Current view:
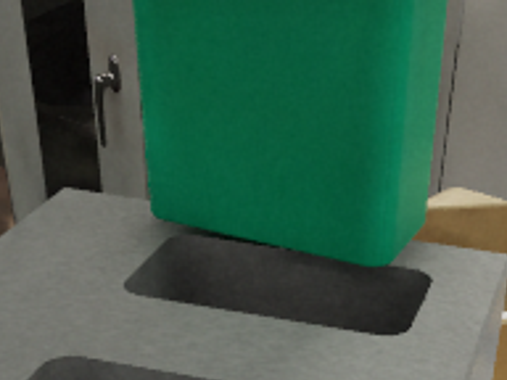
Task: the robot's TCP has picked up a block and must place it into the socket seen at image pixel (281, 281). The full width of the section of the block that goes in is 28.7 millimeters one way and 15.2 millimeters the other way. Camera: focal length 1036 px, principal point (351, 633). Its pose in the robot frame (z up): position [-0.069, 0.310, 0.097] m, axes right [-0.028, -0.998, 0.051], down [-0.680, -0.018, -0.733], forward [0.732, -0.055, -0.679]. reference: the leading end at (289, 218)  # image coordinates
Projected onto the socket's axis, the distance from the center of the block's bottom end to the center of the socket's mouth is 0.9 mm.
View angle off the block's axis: 67 degrees
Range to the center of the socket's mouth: 11.2 cm
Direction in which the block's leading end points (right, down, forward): [-0.05, 0.71, 0.71]
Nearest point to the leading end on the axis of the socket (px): (281, 273)
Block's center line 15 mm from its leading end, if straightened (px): (290, 70)
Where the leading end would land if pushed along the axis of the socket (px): (289, 225)

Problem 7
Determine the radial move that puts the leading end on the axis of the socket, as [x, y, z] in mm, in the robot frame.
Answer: [-14.7, 0.6, 0.0]

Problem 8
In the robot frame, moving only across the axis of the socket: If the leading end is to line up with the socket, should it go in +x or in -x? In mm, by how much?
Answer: -x, 15 mm

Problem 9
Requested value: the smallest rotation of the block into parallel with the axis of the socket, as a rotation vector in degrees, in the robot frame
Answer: [0, 2, 0]

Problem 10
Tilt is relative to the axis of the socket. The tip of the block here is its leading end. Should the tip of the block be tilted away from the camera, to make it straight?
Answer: No

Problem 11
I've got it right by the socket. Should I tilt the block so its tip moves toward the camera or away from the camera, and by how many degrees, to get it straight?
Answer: Tip toward the camera, 2°

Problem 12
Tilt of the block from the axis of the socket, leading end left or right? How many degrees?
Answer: 0 degrees

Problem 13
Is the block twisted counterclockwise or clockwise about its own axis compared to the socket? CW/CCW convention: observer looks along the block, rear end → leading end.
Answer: Clockwise

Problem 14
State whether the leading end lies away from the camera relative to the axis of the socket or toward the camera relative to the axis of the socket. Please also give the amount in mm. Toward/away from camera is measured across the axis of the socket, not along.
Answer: Away, 15 mm

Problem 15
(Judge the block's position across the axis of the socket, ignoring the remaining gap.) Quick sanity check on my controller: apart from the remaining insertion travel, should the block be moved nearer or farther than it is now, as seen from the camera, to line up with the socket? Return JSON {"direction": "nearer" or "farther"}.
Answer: {"direction": "nearer"}

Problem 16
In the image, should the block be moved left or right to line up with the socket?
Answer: Left

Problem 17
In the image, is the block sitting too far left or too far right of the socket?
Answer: Right

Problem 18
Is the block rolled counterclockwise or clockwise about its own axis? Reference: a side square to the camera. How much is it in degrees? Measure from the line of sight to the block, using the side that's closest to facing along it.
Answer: Clockwise, 24 degrees

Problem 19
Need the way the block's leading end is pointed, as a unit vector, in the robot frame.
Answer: [0.04, 0.00, -1.00]
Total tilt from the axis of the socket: 2 degrees
